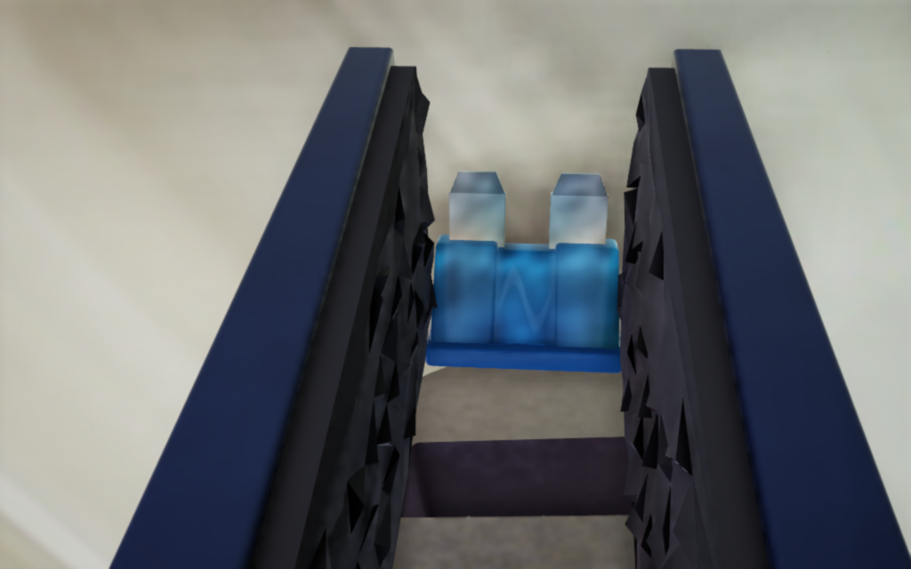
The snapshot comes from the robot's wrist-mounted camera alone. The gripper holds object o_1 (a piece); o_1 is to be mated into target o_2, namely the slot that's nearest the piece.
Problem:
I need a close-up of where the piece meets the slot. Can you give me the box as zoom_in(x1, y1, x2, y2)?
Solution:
zoom_in(300, 49, 820, 569)
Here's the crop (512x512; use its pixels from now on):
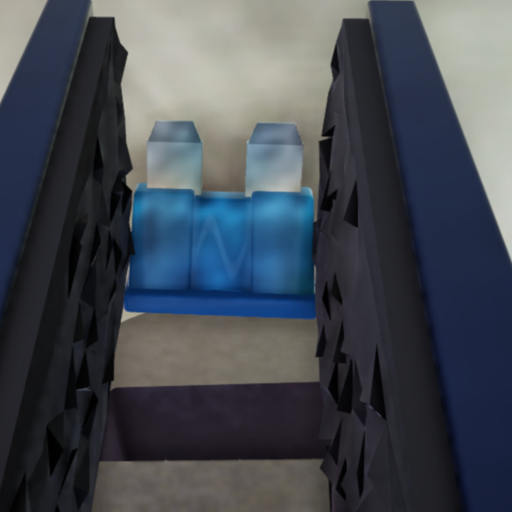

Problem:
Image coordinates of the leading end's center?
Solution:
[220, 304]

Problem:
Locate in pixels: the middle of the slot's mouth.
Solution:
[215, 420]

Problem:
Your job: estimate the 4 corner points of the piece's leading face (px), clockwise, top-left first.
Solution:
[129, 288], [313, 295], [317, 321], [122, 313]

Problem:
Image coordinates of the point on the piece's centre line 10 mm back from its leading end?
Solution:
[222, 211]

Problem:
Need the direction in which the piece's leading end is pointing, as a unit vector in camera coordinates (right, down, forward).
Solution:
[0.00, 0.92, 0.39]

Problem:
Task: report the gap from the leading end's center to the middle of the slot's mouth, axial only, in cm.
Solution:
1.2

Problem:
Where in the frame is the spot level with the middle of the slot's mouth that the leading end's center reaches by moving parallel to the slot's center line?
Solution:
[232, 396]

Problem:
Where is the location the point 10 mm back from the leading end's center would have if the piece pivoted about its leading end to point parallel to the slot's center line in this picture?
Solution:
[208, 218]

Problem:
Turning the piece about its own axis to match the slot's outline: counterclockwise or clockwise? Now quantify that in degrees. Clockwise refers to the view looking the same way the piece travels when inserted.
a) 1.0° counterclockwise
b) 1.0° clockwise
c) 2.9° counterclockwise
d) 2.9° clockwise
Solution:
d

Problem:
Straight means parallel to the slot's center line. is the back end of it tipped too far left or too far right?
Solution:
right

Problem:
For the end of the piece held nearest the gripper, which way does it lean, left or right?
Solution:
right

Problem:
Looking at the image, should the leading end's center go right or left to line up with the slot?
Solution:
left

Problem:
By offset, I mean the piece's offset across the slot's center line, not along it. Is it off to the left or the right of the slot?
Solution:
right

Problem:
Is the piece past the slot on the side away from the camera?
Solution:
Yes

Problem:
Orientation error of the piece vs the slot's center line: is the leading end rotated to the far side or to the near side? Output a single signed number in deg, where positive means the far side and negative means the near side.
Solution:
-7.8

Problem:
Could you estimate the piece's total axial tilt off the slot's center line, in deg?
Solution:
11.5
